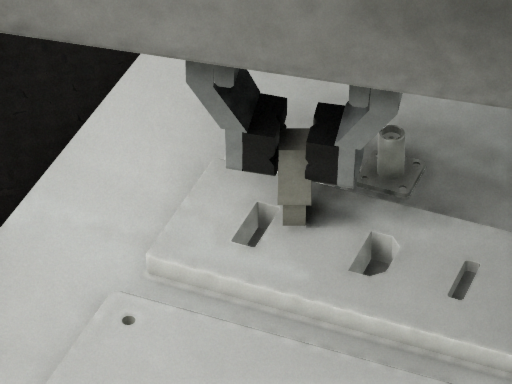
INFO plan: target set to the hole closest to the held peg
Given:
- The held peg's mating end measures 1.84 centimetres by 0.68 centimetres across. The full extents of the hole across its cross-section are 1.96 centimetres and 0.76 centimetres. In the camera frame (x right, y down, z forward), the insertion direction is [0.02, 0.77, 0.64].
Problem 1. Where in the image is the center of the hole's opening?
(255, 223)

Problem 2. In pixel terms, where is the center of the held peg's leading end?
(294, 204)

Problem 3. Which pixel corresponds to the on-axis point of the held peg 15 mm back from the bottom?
(294, 166)

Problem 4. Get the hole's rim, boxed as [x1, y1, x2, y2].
[230, 201, 280, 247]

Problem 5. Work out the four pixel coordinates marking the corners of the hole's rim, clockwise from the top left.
(257, 201), (280, 207), (254, 247), (230, 241)

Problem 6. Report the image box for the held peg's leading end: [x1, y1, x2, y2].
[282, 183, 305, 225]

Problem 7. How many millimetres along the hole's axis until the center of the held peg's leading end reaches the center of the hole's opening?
2 mm

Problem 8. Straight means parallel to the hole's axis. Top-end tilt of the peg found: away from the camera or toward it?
The top end is tilted 3° toward the camera.

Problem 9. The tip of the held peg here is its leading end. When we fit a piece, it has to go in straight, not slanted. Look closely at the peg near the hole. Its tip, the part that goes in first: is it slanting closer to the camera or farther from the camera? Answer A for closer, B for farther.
B

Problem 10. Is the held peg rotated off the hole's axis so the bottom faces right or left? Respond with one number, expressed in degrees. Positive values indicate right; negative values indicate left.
-1

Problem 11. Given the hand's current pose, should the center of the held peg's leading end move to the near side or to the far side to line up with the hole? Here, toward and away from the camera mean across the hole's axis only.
near side

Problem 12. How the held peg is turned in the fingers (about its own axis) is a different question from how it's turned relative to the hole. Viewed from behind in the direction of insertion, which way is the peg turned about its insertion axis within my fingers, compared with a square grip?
Anticlockwise

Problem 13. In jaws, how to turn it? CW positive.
+11°

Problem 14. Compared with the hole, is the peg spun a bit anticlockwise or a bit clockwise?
anticlockwise

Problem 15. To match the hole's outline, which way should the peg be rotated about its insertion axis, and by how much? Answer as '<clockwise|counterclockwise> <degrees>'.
clockwise 23
